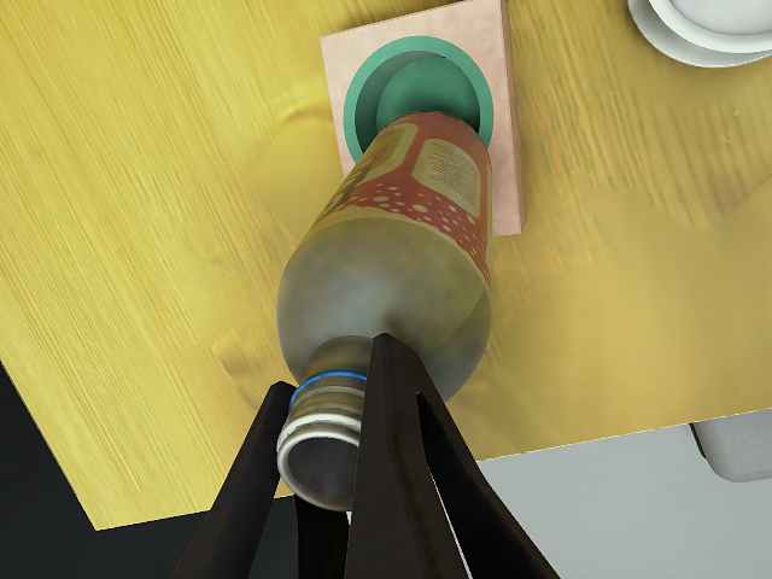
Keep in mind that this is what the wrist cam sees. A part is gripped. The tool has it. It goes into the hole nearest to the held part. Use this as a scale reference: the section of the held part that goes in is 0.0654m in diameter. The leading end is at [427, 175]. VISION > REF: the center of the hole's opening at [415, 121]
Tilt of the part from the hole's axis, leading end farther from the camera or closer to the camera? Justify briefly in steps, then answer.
Leading end at [427, 175]
50 mm back along its center line: [415, 211]
If it were straight, that would be at [398, 186]
The difference has a component of 11.5 px closer to the camera
At about 2.2 px/mm, that's 11.5 / 2.2 = 5.2 mm
Its back end leans asin(5.2 / 50) = 6° that way, so its leading end points farther from the camera
=> farther
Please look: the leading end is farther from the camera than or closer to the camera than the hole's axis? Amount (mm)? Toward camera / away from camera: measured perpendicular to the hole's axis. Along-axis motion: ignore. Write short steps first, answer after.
Leading end at [427, 175], hole at [415, 121]
Gap along the axis ≈ 10.9 mm
Pushed straight in, it lands at [432, 173]
Its miss has a component of 8.5 px closer to the camera
Scale that way ≈ 1.84 px/mm
Offset = 8.5 / 1.84 = 4.6 mm
=> closer, 4.6 mm
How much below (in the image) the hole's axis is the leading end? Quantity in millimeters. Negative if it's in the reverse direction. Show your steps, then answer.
Leading end at [427, 175], hole at [415, 121]
Gap along the axis ≈ 10.9 mm
Pushed straight in, it lands at [432, 173]
Its miss has a component of 54.3 px down in the image
Scale that way ≈ 1.95 px/mm
Offset = 54.3 / 1.95 = 27.8 mm
=> 27.8
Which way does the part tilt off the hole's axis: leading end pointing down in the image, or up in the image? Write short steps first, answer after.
Leading end at [427, 175]
50 mm back along its center line: [415, 211]
If it were straight, that would be at [398, 186]
The difference has a component of 28.3 px down in the image
At about 2.32 px/mm, that's 28.3 / 2.32 = 12.2 mm
Its back end leans asin(12.2 / 50) = 14° that way, so its leading end points up in the image
=> up
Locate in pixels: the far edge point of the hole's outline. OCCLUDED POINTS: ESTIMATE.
[356, 134]
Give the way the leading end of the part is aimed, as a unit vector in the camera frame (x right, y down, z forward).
[0.17, -0.50, 0.85]
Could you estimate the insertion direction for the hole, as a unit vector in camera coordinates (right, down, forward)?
[0.32, -0.29, 0.90]
